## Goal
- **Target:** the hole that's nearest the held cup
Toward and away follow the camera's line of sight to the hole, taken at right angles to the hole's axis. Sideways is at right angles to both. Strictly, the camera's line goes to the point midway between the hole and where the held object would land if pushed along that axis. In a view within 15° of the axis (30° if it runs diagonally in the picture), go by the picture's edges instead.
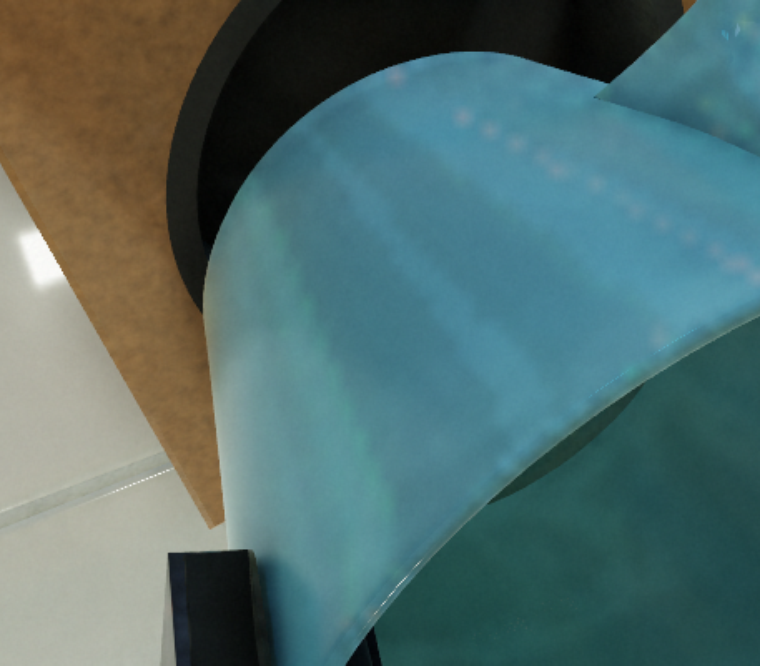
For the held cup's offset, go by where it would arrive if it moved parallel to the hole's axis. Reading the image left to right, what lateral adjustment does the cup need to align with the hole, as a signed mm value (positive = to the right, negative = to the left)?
+12 mm
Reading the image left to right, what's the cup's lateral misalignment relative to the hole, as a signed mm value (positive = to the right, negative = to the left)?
-12 mm
